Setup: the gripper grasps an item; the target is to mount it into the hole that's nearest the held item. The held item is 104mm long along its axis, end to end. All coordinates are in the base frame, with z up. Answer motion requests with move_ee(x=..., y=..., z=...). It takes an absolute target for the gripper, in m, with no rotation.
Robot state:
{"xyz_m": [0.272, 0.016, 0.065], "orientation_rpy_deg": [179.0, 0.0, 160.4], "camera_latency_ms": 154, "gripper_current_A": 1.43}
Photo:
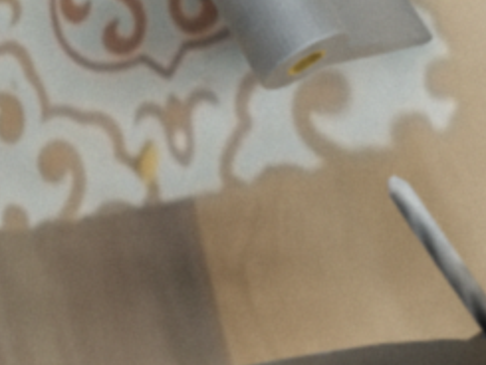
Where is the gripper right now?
[0.272, 0.016, 0.065]
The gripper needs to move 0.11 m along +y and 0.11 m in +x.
move_ee(x=0.382, y=0.126, z=0.065)
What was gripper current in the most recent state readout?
1.43 A
